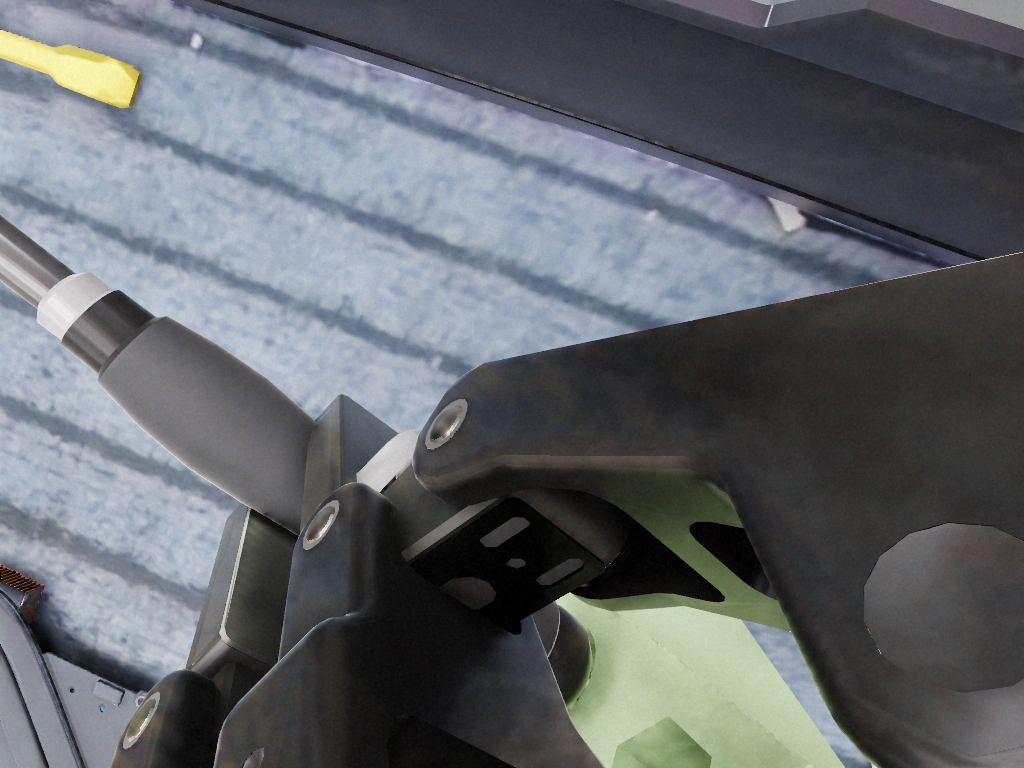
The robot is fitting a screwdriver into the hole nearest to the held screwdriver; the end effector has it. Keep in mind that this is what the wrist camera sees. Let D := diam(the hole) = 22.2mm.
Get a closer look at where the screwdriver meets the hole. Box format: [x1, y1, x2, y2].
[470, 548, 690, 768]
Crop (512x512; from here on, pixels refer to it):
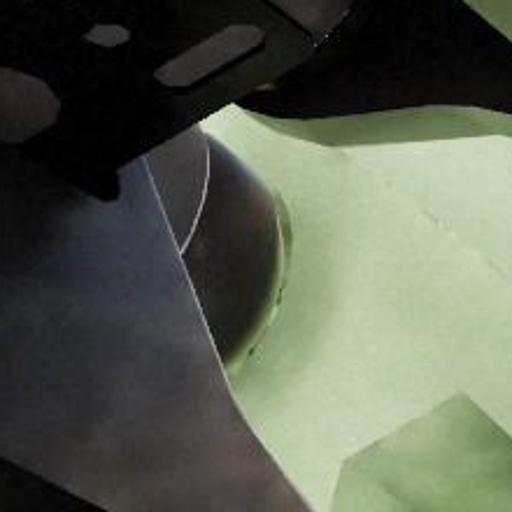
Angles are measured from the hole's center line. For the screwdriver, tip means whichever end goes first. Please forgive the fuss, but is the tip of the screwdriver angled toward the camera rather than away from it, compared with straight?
Yes
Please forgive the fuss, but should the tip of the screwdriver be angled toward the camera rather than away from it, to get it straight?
No
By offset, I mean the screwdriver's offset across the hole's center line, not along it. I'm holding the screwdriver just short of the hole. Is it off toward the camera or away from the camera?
It's off toward the camera.
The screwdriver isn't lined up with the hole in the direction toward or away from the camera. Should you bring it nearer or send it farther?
Farther
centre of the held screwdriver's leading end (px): [226, 307]
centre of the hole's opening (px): [197, 287]
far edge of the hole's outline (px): [139, 244]
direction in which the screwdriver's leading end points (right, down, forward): [0.71, 0.65, 0.27]
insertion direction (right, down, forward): [0.70, 0.65, 0.31]
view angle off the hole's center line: 54 degrees
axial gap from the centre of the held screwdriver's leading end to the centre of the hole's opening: 2.0 mm
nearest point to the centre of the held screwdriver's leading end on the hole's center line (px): [181, 275]
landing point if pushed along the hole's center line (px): [242, 319]
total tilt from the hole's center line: 3 degrees
